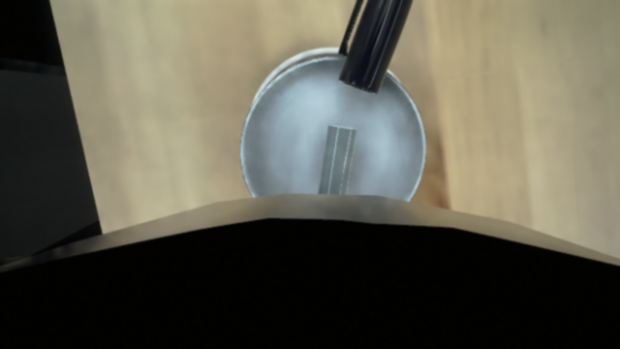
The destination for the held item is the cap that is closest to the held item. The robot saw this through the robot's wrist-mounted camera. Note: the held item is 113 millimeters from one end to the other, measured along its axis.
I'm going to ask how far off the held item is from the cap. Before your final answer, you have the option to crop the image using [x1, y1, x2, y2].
[270, 20, 450, 200]
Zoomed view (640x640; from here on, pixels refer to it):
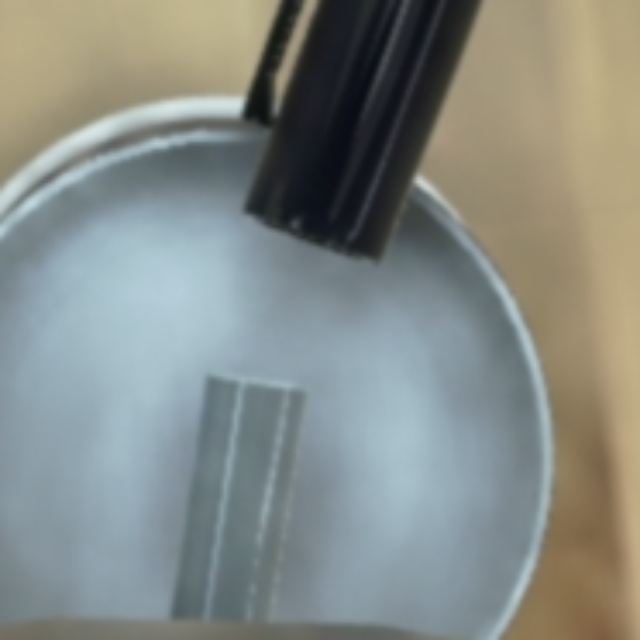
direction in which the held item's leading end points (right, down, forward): [0.15, -0.98, -0.16]
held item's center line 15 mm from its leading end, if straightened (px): [196, 541]
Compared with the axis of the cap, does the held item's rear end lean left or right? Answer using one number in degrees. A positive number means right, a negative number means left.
12
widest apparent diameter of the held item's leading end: 103 px
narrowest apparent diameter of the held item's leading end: 6 px
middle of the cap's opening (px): [310, 239]
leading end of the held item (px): [257, 381]
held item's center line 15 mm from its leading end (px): [230, 550]
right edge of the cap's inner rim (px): [367, 261]
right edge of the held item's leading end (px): [308, 389]
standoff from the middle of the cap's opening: 13 mm
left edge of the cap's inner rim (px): [253, 218]
